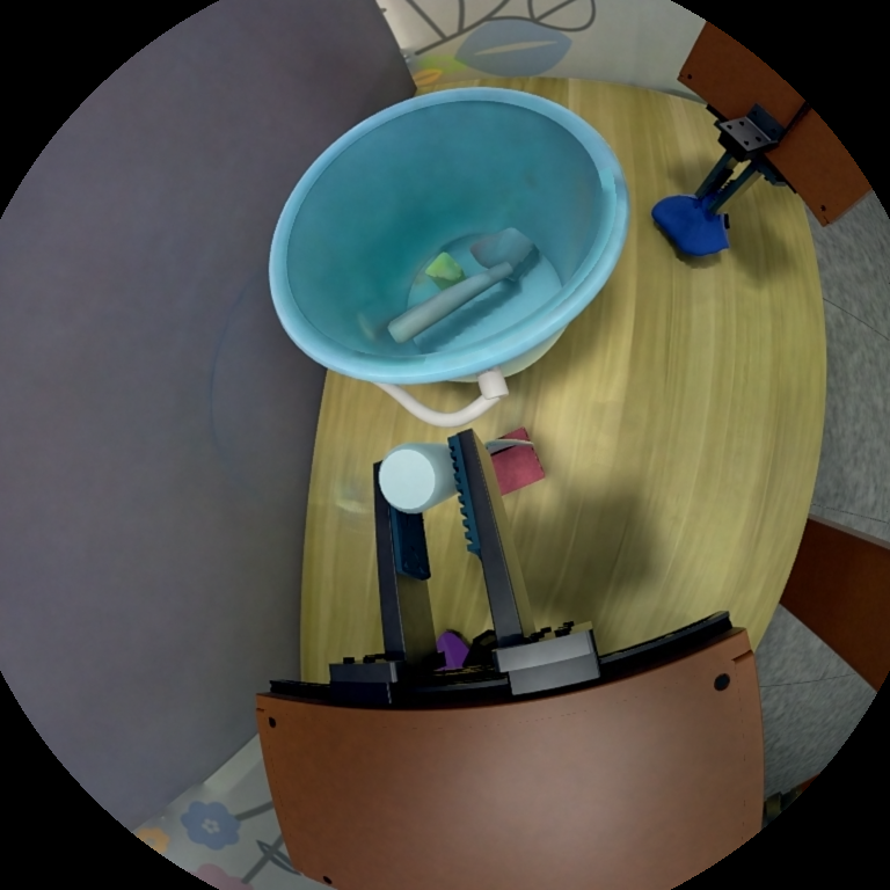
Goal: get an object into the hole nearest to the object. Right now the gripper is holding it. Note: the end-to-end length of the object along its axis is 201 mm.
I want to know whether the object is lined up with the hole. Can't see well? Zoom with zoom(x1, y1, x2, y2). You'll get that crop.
zoom(460, 380, 580, 500)
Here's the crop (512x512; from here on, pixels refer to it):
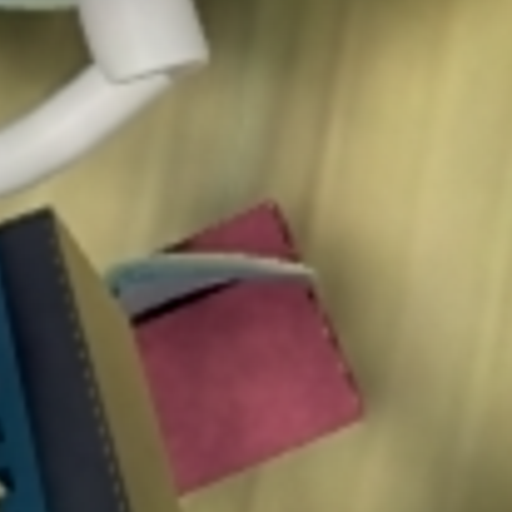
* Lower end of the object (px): (145, 305)
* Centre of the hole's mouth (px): (138, 308)
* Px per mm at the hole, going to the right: 4.9
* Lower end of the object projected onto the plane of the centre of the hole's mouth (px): (146, 305)
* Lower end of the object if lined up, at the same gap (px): (138, 308)
